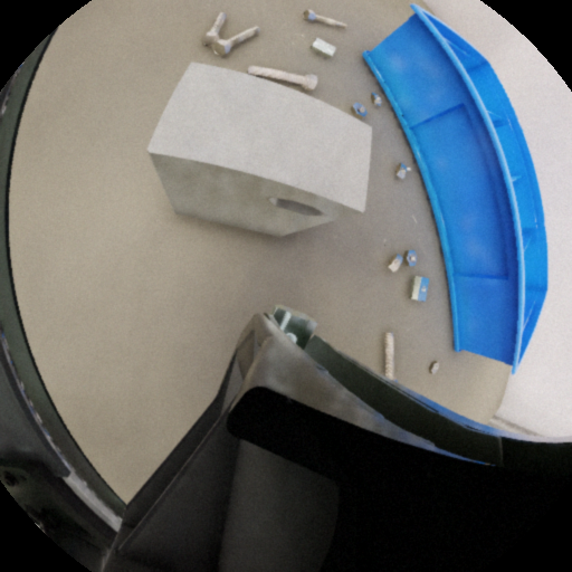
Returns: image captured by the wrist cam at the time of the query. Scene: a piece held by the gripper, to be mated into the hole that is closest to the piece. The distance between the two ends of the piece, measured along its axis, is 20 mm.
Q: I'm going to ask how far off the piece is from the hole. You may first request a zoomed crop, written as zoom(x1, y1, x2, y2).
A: zoom(210, 170, 420, 380)
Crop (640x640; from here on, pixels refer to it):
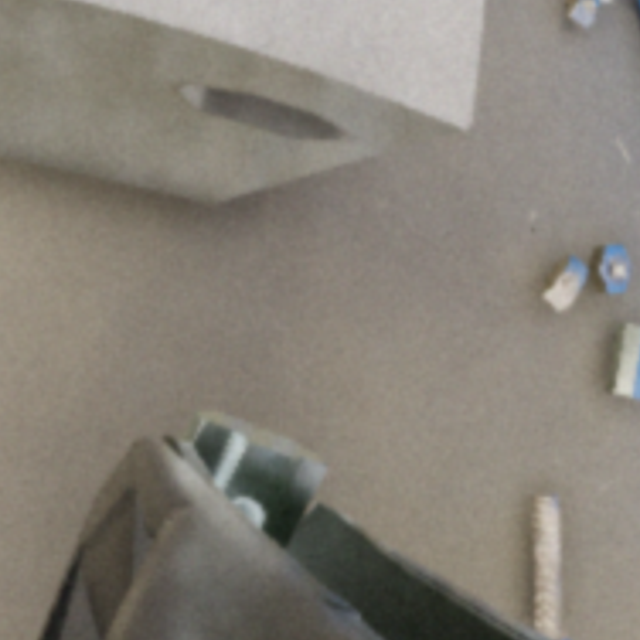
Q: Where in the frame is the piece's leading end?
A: (262, 436)
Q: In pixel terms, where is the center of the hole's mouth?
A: (264, 114)
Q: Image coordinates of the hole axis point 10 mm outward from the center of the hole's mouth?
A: (247, 201)
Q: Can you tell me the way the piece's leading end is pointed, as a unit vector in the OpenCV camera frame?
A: [0.43, -0.90, -0.12]
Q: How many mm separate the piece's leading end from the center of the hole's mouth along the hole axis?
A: 36 mm
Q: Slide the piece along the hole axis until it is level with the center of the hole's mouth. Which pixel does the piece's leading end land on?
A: (315, 152)
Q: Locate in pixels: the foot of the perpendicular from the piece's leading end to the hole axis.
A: (203, 438)
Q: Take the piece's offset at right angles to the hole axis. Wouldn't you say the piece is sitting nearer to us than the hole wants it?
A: No
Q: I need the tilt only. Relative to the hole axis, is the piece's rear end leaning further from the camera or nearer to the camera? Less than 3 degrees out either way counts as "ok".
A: Further
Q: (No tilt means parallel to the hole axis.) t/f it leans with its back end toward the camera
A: false
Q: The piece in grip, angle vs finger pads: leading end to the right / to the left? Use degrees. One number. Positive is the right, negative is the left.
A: -2
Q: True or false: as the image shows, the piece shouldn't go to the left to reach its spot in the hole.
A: False
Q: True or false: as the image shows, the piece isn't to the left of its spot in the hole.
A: True
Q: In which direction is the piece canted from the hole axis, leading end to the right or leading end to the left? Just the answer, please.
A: Right
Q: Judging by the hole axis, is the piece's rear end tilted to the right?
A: No
